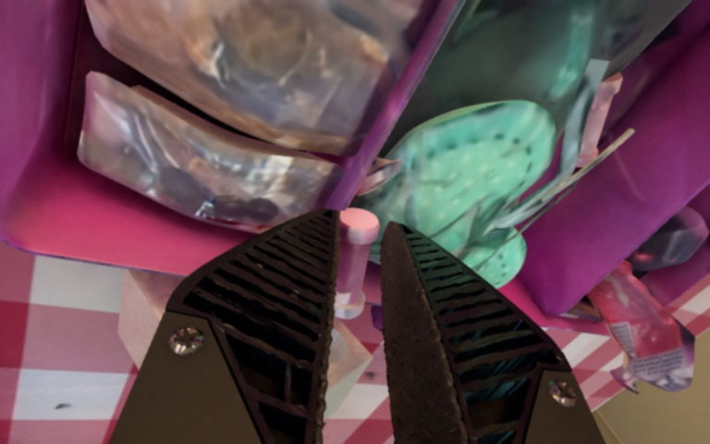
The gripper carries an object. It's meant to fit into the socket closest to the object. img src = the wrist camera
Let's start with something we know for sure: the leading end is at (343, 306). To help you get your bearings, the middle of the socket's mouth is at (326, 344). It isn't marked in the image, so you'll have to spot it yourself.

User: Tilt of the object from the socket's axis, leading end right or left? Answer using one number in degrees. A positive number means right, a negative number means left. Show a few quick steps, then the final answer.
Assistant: Leading end at (343, 306)
30 mm back along its center line: (361, 229)
If it were straight, that would be at (382, 236)
The difference has a component of 22.0 px left
At about 3.49 px/mm, that's 22.0 / 3.49 = 6.3 mm
Its rear end leans asin(6.3 / 30) = 12° that way, so its leading end points right
Final answer: 12

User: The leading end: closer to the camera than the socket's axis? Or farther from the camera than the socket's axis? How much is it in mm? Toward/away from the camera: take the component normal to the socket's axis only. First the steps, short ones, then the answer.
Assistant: Leading end at (343, 306), socket at (326, 344)
Gap along the axis ≈ 16.1 mm
Pushed straight in, it lands at (327, 337)
Its miss has a component of 5.8 px farther from the camera
Scale that way ≈ 2.24 px/mm
Offset = 5.8 / 2.24 = 2.6 mm
Final answer: Farther, 2.6 mm
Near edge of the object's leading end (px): (337, 318)
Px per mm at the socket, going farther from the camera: 2.3
